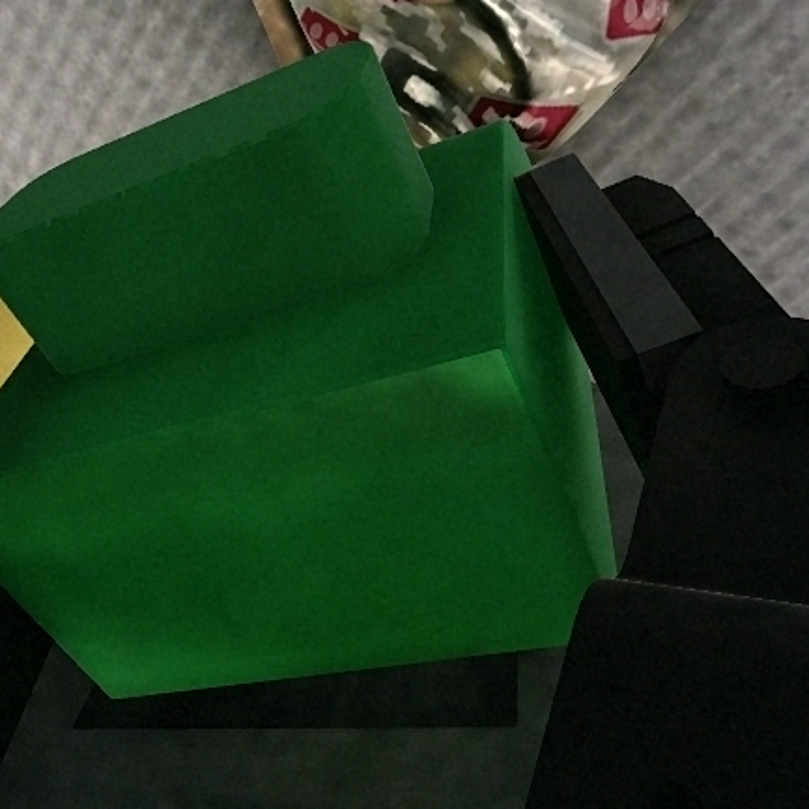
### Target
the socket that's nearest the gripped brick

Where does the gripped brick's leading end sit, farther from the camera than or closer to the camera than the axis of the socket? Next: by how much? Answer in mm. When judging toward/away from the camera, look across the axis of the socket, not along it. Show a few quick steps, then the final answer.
Leading end at [369, 476], socket at [321, 560]
Gap along the axis ≈ 24.7 mm
Pushed straight in, it lands at [411, 602]
Its miss has a component of 71.0 px closer to the camera
Scale that way ≈ 4.33 px/mm
Offset = 71.0 / 4.33 = 16.4 mm
=> 16.4 mm closer

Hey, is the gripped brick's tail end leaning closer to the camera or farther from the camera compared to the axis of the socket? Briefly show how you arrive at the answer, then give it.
If it were straight, the gripped brick would be seen about 54° from end-on
It's seen about 51° from end-on
Its tail end leans 54 - 51 = 3° closer to the camera, so its leading end points farther from the camera
=> closer

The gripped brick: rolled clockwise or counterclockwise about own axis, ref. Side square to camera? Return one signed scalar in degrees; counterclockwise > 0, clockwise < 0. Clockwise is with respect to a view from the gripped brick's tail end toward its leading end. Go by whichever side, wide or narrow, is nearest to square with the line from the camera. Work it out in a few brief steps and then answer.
Across its leading end, its midline runs from [182, 516] to [597, 428]
Square to the camera, that would run from [172, 593] to [561, 362]
So it's rolled about 28° clockwise
=> -28

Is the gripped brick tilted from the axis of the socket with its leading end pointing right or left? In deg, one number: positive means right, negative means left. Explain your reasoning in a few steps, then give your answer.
Leading end at [369, 476]
50 mm back along its center line: [190, 169]
If it were straight, that would be at [254, 135]
The difference has a component of 72.2 px left
At about 8.86 px/mm, that's 72.2 / 8.86 = 8.1 mm
Its tail end leans asin(8.1 / 50) = 9° that way, so its leading end points right
=> 9

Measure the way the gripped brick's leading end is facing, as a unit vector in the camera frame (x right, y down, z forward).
[0.42, 0.77, 0.48]
